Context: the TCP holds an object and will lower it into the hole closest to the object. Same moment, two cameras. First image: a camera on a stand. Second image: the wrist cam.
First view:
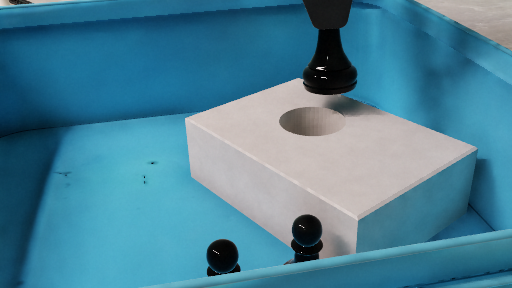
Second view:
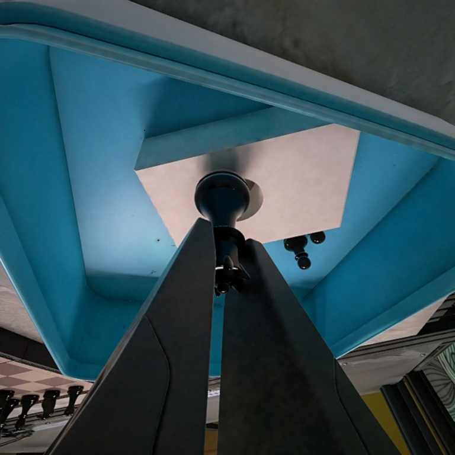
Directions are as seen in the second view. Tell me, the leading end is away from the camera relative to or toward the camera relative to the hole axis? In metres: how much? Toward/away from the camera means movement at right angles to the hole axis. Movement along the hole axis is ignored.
toward, 0.0126 m

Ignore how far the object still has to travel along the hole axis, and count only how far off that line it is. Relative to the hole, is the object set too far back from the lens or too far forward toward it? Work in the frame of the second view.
Too far forward toward the lens, 12.6 mm.

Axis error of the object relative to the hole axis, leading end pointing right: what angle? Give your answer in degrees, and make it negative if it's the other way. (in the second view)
4.8

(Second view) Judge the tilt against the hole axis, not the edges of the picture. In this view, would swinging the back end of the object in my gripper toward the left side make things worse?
Yes
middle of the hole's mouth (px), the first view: (312, 120)
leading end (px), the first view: (329, 86)
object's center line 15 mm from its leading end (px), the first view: (329, 46)
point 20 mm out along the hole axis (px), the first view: (313, 67)
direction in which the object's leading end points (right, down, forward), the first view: [0.07, 0.91, 0.41]
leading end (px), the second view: (222, 191)
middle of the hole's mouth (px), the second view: (236, 201)
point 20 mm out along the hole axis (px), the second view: (243, 235)
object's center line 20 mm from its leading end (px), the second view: (222, 230)
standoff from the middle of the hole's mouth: 0.0080 m
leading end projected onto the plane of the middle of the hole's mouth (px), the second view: (220, 179)
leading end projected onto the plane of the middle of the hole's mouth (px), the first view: (329, 106)

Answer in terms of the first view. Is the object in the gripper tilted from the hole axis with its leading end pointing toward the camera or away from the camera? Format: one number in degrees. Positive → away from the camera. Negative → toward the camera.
-4.2
